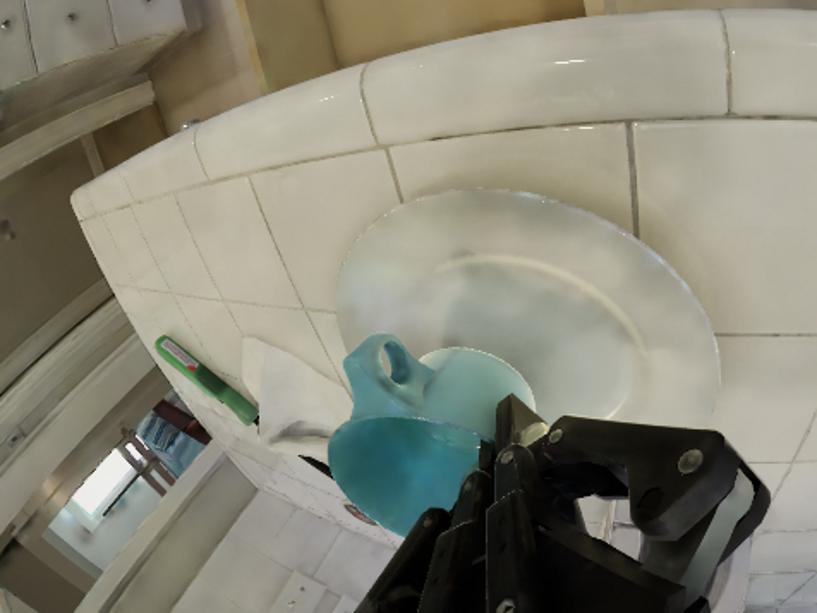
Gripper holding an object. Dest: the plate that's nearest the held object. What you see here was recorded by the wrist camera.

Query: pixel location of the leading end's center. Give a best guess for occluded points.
(470, 398)
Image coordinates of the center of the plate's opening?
(507, 381)
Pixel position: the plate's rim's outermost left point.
(341, 301)
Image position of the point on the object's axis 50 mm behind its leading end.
(442, 470)
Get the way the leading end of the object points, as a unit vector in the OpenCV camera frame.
[0.21, -0.40, 0.89]
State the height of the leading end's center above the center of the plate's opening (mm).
11.4 mm
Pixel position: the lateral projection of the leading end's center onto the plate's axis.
(500, 397)
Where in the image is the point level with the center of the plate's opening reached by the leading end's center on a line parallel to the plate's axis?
(477, 382)
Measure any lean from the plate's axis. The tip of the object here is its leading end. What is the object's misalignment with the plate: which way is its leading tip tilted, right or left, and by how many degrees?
Left, 4.5 degrees
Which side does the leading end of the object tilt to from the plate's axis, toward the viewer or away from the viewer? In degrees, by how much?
Away, 10.2 degrees
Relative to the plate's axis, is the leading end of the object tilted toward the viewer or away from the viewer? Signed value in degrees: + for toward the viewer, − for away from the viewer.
-10.2
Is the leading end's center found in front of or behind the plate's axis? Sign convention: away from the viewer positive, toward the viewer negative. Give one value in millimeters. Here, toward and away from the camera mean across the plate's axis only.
11.1
